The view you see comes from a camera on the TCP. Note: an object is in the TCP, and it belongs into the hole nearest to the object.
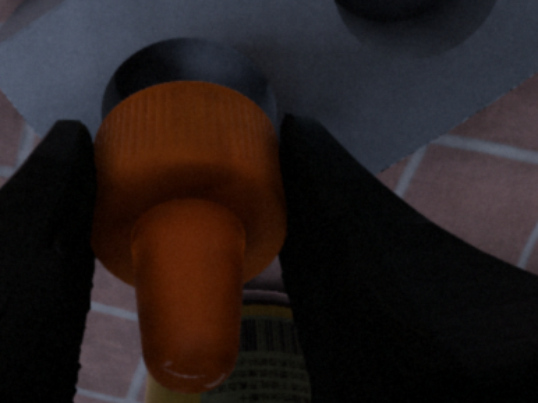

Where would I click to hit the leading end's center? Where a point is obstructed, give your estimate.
(185, 156)

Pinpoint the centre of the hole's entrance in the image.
(188, 118)

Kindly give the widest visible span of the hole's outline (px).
175

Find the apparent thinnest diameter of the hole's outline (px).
152

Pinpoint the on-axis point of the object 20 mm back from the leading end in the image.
(189, 239)

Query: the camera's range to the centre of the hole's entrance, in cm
13.4 cm

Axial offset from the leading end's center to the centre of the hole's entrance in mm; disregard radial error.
14 mm

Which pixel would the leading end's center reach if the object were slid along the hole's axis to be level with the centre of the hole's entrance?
(188, 117)

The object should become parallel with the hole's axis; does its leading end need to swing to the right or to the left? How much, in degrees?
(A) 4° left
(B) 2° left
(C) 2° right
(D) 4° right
D

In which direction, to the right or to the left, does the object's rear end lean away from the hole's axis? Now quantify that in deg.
4° right

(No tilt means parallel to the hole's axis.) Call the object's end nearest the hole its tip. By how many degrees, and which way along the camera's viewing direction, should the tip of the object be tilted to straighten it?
7° away from the camera

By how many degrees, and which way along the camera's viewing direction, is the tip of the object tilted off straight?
7° toward the camera
